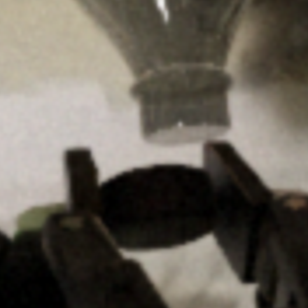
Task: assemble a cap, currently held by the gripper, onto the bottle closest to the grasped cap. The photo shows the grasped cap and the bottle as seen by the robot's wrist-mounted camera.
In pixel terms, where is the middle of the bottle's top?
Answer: (186, 136)
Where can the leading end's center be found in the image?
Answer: (153, 187)
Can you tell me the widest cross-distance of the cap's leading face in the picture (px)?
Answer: 118
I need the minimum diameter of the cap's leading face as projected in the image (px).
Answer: 43
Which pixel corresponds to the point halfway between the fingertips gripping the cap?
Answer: (146, 177)
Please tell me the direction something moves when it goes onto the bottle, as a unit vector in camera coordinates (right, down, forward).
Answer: [-0.02, -0.93, 0.37]
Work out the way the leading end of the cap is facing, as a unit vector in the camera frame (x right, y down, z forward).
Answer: [-0.04, -0.83, 0.56]
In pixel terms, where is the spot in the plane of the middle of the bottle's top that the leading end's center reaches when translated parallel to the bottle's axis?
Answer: (149, 133)
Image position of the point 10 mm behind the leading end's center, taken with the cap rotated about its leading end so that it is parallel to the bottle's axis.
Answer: (155, 226)
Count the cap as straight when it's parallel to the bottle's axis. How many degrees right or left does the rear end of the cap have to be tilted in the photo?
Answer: 4° left.
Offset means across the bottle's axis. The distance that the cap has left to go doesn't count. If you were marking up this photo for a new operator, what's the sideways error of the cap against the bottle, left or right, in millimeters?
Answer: Left, 9.7 mm
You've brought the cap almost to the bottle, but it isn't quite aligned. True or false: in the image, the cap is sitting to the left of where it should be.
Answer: True
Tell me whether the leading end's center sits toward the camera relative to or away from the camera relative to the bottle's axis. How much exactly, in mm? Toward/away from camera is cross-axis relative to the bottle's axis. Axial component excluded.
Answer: Unclear from this view: probably between 19.0 mm toward and 2.0 mm toward. I'd look again from closer, or from another side.
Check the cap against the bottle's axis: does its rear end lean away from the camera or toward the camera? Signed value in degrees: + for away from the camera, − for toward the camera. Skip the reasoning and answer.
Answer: -12
